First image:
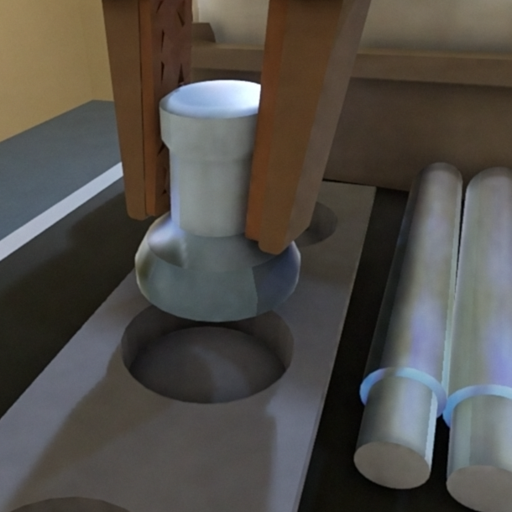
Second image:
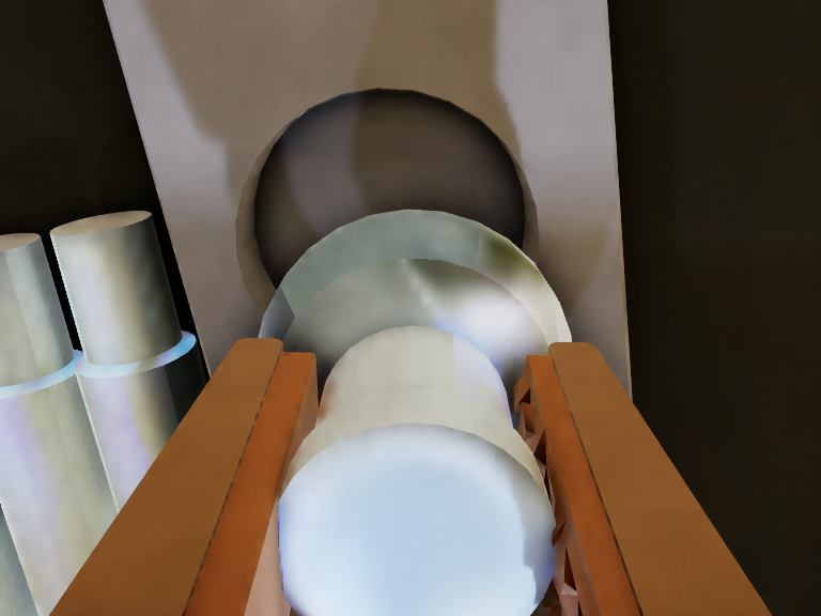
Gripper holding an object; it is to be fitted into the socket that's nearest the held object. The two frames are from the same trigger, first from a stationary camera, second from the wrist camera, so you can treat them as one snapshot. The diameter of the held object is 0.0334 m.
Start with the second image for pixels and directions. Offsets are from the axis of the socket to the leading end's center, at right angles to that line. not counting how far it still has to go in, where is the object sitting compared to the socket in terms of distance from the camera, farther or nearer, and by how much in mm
farther, 10.1 mm

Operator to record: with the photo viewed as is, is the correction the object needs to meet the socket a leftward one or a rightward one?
Leftward
